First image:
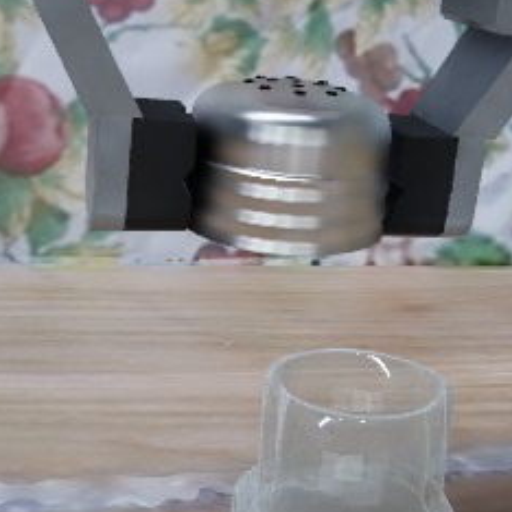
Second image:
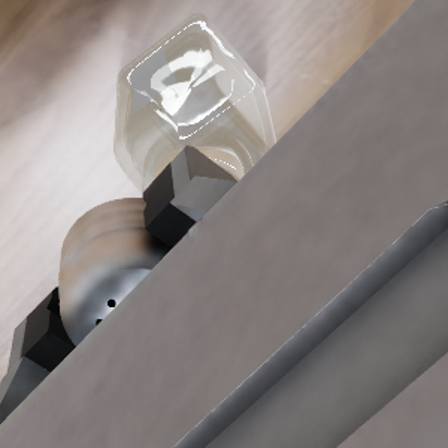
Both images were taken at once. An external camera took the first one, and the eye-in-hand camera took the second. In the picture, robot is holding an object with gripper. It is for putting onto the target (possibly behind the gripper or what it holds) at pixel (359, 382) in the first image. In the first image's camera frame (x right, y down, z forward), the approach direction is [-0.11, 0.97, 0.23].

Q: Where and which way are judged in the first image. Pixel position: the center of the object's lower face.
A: (280, 220)
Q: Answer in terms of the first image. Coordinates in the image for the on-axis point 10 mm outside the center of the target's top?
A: (365, 322)
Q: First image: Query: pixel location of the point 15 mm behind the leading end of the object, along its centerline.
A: (290, 128)
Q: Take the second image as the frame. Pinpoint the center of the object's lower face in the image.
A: (132, 259)
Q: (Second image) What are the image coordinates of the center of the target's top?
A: (200, 207)
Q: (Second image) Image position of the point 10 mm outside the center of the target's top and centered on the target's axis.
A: (202, 228)
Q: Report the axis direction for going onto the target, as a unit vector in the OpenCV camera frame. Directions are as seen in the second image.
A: [0.04, -0.31, 0.95]
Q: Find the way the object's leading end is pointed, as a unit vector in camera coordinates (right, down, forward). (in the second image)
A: [-0.02, -0.36, 0.93]
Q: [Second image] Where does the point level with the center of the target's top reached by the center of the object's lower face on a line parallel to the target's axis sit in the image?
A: (135, 209)
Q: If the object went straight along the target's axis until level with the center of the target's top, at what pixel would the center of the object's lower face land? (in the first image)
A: (271, 357)
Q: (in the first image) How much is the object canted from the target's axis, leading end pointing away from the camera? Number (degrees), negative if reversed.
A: 5
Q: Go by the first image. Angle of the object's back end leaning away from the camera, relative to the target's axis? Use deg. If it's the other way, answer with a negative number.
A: -5
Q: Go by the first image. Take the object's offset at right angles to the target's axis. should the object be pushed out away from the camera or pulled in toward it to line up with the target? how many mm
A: pulled in toward the camera, 7.8 mm
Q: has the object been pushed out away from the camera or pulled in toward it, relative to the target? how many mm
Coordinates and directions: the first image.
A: pushed out away from the camera, 7.8 mm
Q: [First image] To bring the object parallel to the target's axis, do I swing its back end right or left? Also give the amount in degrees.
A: 1 deg left
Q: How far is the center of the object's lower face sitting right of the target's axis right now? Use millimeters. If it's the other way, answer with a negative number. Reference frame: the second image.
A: -16.5
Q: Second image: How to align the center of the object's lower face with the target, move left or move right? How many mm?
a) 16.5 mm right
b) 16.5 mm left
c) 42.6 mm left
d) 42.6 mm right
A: a
